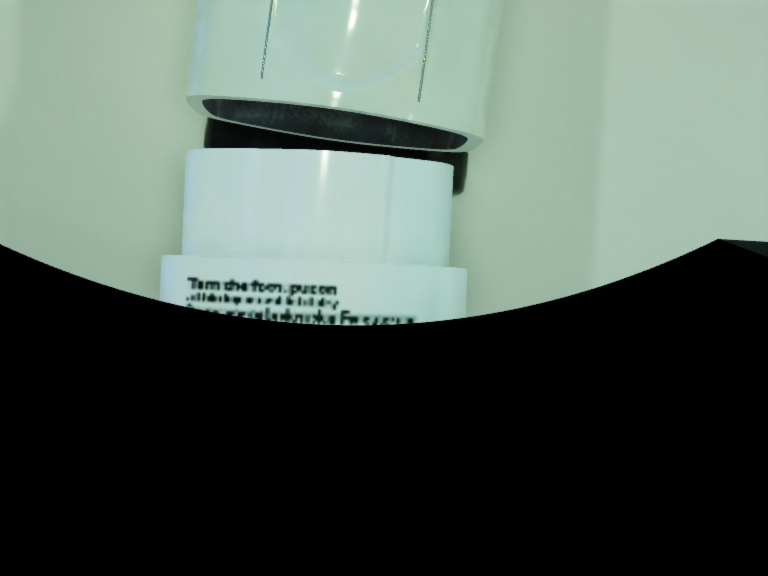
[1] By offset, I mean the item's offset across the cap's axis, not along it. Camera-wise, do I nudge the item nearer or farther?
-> farther

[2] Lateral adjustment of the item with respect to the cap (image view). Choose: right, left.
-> Right

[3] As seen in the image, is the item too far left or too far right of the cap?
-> Too far left

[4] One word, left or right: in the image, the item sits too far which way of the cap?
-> left

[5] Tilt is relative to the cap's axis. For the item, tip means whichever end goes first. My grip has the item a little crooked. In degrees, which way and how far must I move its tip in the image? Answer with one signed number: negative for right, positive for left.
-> -5°

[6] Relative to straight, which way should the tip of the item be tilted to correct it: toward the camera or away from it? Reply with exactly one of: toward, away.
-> toward

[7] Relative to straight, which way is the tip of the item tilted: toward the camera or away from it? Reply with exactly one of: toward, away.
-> away

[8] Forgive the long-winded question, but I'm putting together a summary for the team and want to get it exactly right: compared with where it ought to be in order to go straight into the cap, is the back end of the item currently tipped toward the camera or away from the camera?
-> Toward
